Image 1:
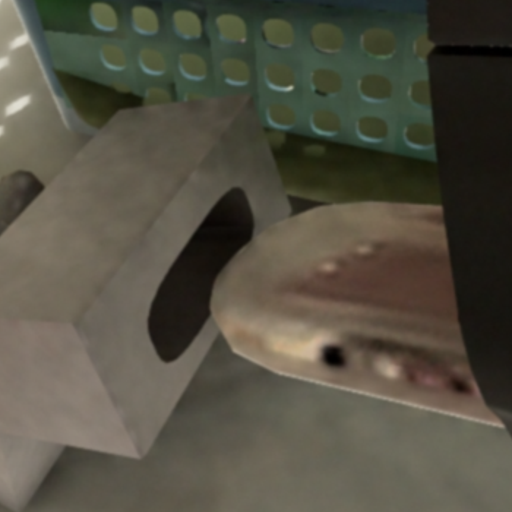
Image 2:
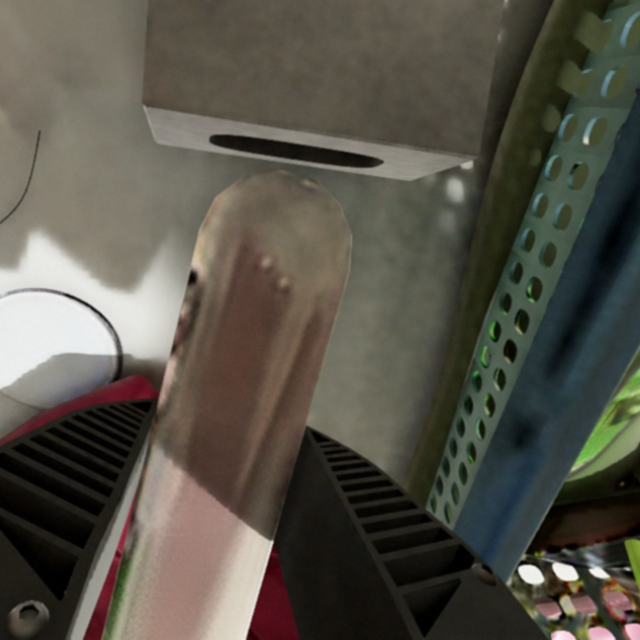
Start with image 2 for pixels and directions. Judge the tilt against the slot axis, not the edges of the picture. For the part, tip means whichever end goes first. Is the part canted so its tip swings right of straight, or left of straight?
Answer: Right
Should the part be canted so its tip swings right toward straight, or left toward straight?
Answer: Left
